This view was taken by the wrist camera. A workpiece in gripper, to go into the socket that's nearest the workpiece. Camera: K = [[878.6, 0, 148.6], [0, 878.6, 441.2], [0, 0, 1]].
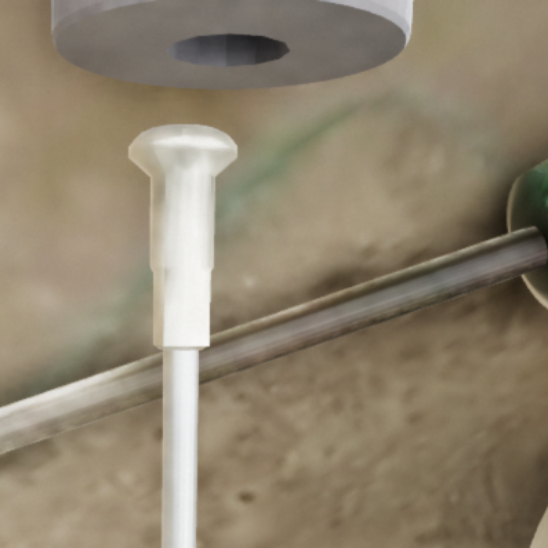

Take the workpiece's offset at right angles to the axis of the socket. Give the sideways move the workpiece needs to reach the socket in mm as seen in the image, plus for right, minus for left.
+3.7 mm

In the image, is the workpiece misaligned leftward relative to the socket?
Yes

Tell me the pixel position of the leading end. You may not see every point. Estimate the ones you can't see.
(183, 128)

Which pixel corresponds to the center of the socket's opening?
(228, 51)

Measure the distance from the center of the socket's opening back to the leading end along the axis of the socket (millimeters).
6.9 mm

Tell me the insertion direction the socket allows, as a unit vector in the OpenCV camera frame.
[0.01, -0.98, -0.17]

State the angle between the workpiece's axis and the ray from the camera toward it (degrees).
80°

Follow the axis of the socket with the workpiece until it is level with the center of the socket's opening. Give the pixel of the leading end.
(184, 40)

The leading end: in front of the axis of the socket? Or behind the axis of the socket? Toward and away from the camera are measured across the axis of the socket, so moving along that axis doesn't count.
In front

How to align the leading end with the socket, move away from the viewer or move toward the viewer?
Away

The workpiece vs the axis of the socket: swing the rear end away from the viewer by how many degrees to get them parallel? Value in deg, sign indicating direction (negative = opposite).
1
